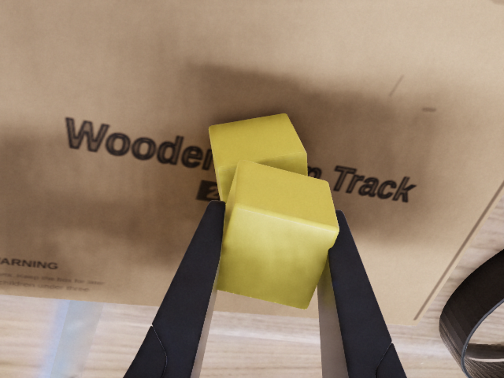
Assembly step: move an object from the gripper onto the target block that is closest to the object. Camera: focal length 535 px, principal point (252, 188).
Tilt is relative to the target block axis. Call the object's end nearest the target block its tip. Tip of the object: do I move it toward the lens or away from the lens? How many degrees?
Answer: Toward the lens, 11°

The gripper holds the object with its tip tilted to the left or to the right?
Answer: The tip is tilted to the right.

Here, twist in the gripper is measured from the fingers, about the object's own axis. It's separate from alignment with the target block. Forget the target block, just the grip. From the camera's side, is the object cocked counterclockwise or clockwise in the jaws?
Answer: clockwise

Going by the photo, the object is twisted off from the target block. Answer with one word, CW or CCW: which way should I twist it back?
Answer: CCW
